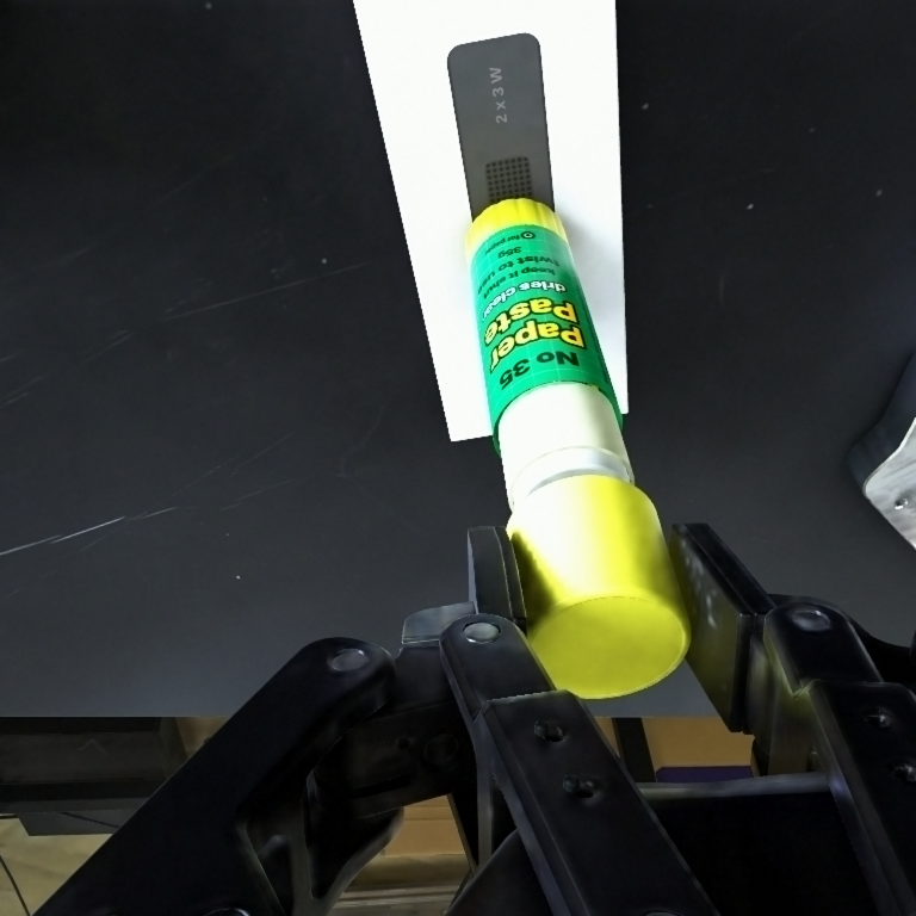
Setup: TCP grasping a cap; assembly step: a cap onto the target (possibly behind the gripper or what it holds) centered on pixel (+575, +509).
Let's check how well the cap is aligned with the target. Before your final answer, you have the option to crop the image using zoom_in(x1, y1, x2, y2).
zoom_in(360, 400, 710, 750)
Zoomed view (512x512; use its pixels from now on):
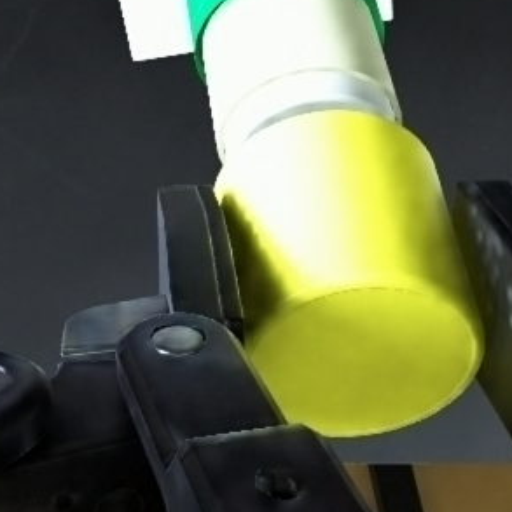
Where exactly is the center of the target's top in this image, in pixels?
(315, 160)
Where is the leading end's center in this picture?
(324, 194)
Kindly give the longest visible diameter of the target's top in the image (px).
176
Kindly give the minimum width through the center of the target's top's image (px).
117
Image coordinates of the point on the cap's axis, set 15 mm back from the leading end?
(341, 276)
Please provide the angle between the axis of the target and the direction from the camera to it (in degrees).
48
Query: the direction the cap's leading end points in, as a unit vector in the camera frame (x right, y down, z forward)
[-0.04, -0.63, 0.77]
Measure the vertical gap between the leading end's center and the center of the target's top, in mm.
9
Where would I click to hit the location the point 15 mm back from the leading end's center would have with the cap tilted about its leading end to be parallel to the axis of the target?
(344, 281)
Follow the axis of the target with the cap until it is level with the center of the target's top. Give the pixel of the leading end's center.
(313, 145)
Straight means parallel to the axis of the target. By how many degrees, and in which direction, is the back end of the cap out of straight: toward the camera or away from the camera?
4°, toward the camera
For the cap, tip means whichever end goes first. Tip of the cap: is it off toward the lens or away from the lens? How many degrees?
Away from the lens, 4°
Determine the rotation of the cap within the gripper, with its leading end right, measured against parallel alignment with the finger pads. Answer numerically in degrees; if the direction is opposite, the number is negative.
1
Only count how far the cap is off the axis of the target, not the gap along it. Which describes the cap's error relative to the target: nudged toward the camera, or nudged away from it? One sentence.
It's nudged toward the camera.
